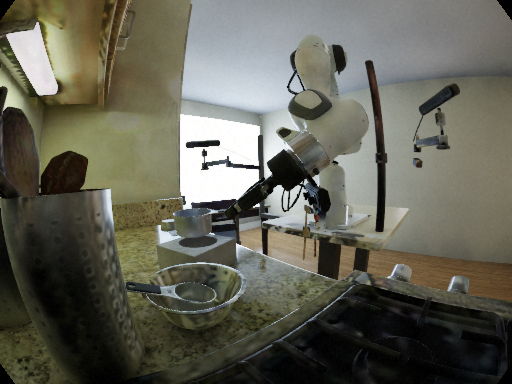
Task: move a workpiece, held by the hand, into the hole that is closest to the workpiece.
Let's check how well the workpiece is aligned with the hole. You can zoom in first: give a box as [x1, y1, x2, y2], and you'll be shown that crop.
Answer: [140, 180, 240, 280]
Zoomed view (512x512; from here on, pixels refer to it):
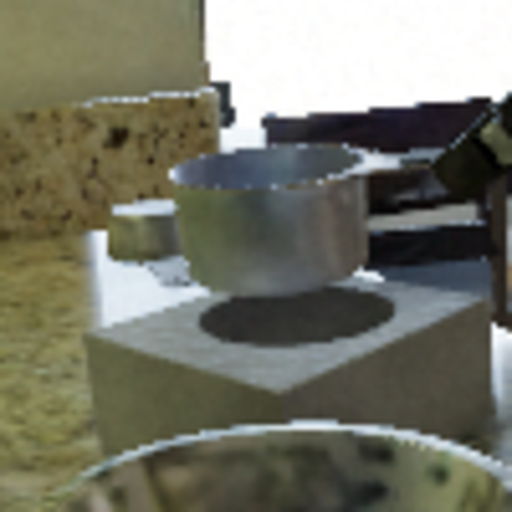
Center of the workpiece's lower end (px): (278, 268)
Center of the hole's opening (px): (296, 313)
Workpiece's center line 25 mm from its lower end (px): (272, 212)
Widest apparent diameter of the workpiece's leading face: 179 px
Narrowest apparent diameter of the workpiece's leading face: 54 px
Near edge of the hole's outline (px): (300, 345)
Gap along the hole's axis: 13.6 mm
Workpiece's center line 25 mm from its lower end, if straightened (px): (273, 212)
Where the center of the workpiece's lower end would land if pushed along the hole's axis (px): (280, 297)
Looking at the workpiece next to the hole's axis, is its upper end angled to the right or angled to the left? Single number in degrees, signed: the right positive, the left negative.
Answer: -2
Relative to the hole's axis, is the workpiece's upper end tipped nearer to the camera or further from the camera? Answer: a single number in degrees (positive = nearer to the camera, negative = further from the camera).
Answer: 3
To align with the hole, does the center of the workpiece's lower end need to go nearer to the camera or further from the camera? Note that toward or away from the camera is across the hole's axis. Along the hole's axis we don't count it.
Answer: Nearer
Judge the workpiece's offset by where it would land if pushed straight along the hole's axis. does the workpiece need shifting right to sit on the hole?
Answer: yes
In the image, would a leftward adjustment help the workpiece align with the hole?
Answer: No
